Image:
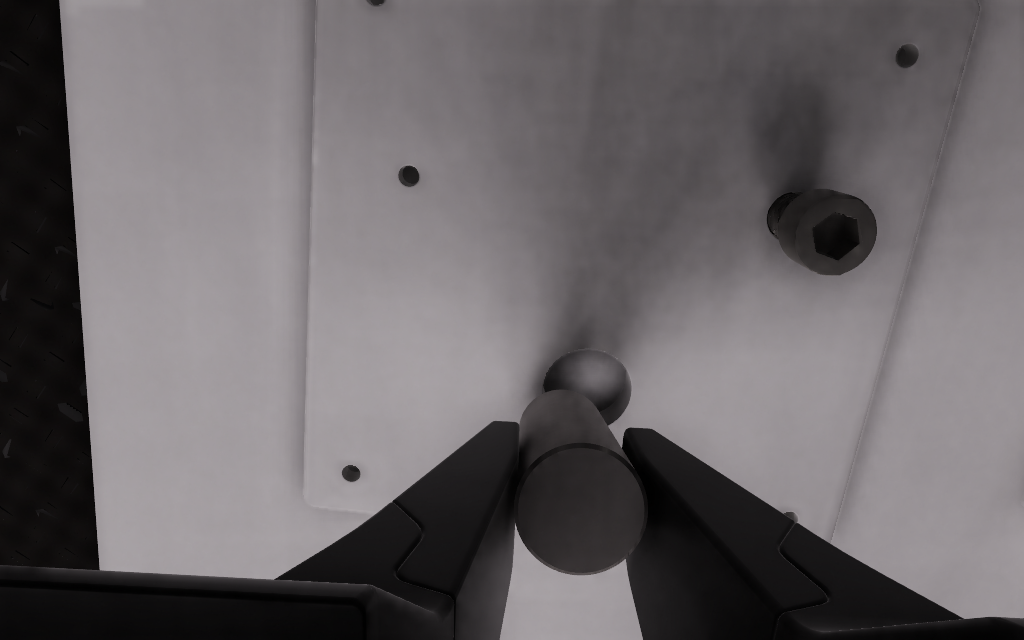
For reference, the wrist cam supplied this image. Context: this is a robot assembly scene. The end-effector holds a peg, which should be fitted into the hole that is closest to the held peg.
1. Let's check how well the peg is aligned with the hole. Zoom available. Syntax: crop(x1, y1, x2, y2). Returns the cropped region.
crop(340, 110, 870, 640)
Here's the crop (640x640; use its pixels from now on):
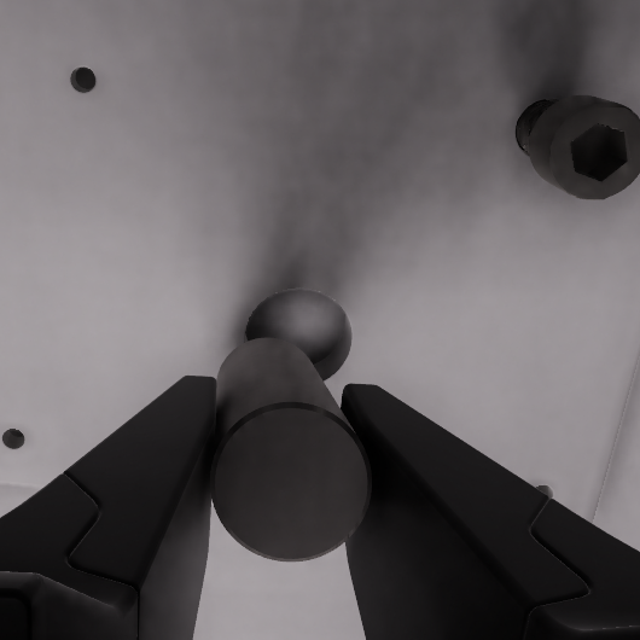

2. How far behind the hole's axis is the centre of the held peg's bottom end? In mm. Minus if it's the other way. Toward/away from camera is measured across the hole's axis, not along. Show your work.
Leading end at (267, 388), hole at (298, 338)
Gap along the axis ≈ 6.7 mm
Pushed straight in, it lands at (264, 370)
Its miss has a component of 25.8 px away from the viewer
Scale that way ≈ 5.65 px/mm
Offset = 25.8 / 5.65 = 4.6 mm
=> +4.6

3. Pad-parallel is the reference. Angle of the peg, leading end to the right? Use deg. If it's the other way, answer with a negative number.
+1

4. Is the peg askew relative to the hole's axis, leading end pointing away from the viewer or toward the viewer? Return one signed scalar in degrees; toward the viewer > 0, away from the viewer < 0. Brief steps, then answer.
If it were straight, the peg would be seen about 26° from end-on
It's seen about 11° from end-on
Its back end leans 26 - 11 = 15° toward the viewer, so its leading end points away from the viewer
=> -15
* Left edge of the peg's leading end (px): (216, 396)
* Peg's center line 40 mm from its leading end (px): (284, 458)
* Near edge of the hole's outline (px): (290, 289)
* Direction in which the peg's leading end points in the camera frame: [0.02, -0.03, 1.00]
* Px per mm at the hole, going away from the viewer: 5.7
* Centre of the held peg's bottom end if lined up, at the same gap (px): (301, 355)
